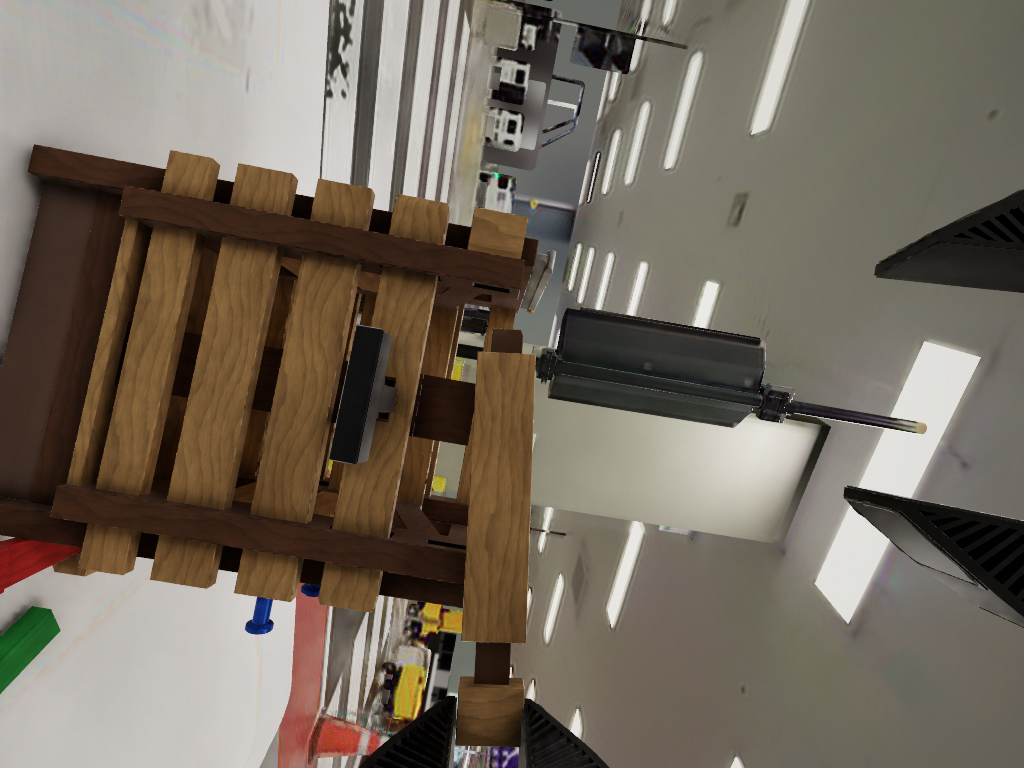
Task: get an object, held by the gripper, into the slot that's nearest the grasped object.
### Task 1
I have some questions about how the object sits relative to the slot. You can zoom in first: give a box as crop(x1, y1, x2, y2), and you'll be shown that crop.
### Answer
crop(440, 250, 630, 440)
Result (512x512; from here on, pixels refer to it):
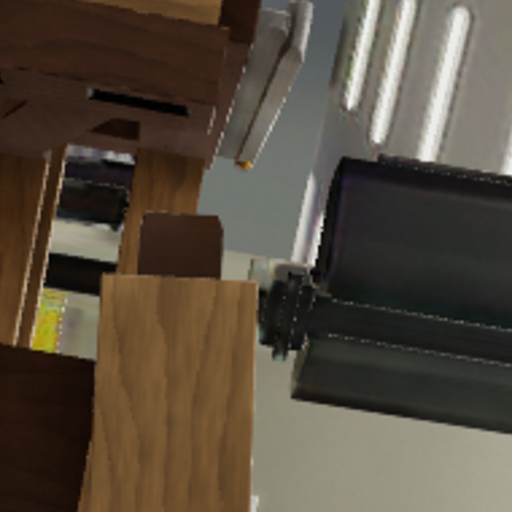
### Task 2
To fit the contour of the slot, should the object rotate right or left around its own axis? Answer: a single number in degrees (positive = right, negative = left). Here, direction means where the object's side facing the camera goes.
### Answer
+1.7
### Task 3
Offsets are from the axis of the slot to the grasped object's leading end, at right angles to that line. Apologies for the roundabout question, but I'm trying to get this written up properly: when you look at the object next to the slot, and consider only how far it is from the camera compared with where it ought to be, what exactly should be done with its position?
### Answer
Move it farther from the camera
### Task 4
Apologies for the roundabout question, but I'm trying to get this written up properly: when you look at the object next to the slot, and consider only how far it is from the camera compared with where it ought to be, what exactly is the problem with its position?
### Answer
It's too close to the camera
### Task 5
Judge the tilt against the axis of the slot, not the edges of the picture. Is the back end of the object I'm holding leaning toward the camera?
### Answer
Yes.
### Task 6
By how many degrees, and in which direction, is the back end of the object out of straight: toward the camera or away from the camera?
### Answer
8.4°, toward the camera
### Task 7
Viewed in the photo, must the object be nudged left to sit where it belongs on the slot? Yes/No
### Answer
Yes
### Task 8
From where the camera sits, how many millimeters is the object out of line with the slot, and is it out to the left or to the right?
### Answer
9 mm, to the right
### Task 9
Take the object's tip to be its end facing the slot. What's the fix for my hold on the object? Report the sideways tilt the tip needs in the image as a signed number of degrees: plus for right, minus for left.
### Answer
7.0°
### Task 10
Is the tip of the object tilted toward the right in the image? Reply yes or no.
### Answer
no
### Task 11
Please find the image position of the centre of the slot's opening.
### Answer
(138,103)
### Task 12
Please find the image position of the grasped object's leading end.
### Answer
(181,216)
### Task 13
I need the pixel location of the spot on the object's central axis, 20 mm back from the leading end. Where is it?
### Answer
(175,351)
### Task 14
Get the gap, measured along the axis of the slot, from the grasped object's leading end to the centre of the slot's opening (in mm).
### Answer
17
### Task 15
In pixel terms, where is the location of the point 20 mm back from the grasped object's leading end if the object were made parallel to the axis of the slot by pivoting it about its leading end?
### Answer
(157,352)
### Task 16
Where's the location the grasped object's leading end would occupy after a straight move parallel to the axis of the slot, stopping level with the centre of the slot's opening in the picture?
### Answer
(202,98)
